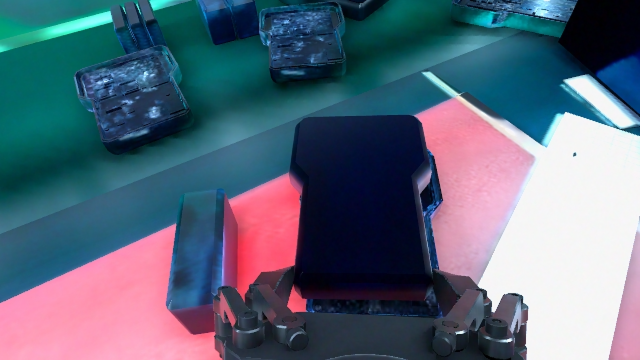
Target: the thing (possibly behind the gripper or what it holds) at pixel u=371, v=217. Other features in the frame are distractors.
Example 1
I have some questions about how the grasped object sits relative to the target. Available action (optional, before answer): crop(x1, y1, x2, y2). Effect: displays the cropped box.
crop(190, 30, 520, 360)
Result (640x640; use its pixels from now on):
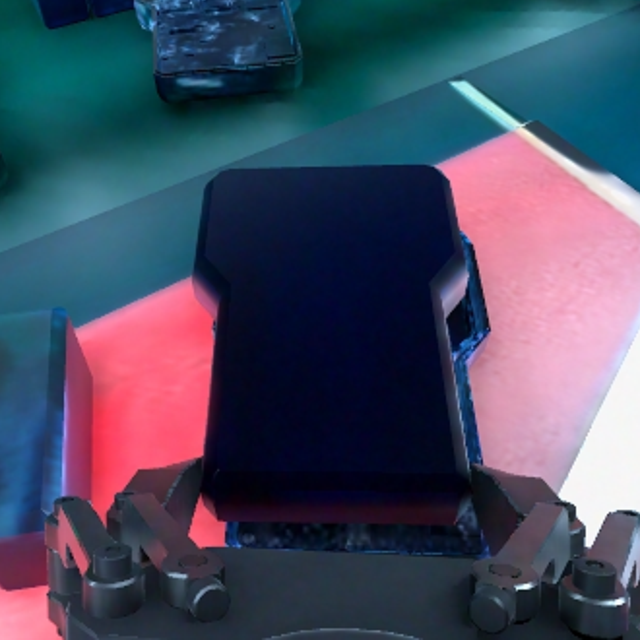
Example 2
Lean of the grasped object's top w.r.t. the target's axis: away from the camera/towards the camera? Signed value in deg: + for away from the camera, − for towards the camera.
0
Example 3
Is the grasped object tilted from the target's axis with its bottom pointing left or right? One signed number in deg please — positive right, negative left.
1
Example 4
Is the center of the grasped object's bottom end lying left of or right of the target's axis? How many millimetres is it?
9 mm left
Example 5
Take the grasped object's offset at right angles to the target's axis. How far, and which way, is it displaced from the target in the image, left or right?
9 mm left
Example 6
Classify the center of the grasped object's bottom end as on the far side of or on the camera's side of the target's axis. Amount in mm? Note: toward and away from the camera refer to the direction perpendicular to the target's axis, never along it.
7 mm to the far side
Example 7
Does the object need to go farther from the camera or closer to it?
Closer to the camera, by 7 mm.
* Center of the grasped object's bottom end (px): (328, 334)
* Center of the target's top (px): (351, 362)
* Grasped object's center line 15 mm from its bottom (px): (329, 309)
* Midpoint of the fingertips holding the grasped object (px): (332, 464)
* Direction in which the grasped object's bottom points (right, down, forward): [0.07, 0.65, 0.76]
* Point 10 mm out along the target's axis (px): (352, 346)
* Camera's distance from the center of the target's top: 27.2 cm
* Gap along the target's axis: 6 mm
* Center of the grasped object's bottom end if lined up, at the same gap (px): (352, 352)
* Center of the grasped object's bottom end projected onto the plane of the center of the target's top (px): (328, 345)
